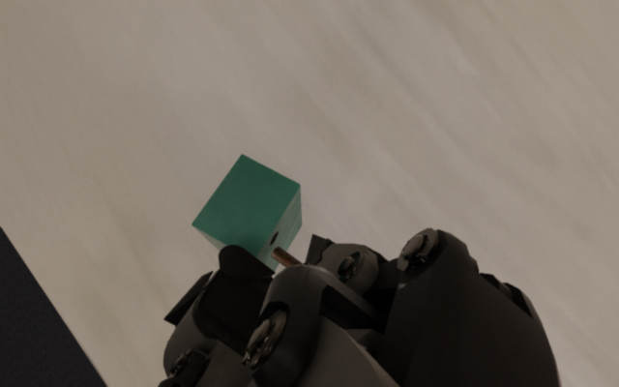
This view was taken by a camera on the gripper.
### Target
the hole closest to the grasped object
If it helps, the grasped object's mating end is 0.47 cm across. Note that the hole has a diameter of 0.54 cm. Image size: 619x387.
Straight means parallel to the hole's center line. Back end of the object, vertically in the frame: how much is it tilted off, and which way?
6°, down
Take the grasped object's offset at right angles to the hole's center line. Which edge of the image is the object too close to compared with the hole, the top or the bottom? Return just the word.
bottom
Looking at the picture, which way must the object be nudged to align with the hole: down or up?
Up
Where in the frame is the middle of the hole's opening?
(274, 238)
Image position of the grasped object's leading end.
(274, 250)
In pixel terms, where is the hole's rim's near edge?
(272, 237)
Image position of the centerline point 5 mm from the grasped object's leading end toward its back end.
(284, 258)
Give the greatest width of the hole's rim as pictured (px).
14 px
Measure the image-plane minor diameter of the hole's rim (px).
3 px
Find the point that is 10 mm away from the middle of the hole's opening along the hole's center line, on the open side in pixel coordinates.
(296, 250)
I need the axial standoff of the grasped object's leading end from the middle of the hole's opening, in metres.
0.0027 m
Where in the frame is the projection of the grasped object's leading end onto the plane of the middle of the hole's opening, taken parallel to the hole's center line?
(268, 247)
